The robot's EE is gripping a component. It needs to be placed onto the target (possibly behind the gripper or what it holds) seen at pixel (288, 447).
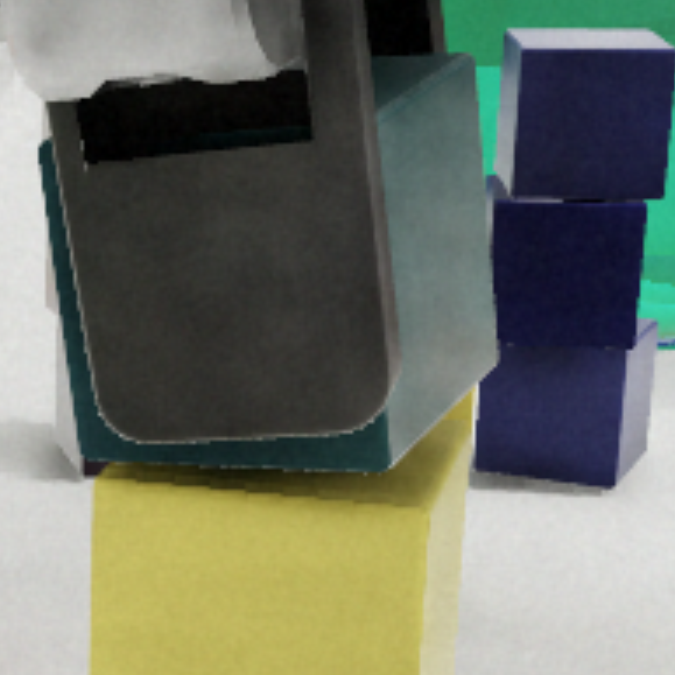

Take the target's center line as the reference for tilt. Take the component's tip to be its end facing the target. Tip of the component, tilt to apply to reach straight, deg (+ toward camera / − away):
3°
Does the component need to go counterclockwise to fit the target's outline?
Yes
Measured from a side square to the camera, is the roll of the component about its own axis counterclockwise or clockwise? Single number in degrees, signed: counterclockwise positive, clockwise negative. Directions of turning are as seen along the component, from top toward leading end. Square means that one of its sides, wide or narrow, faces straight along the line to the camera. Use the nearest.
-25
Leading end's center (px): (292, 414)
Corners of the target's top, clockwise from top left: (166, 392), (475, 418), (430, 511), (87, 478)
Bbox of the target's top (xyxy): [87, 392, 475, 511]
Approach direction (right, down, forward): [0.01, 0.95, 0.32]
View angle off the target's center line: 73°
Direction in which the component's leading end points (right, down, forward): [0.16, 0.93, 0.34]
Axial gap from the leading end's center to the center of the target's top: 2.7 mm
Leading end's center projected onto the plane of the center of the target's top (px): (290, 447)
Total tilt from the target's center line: 9°
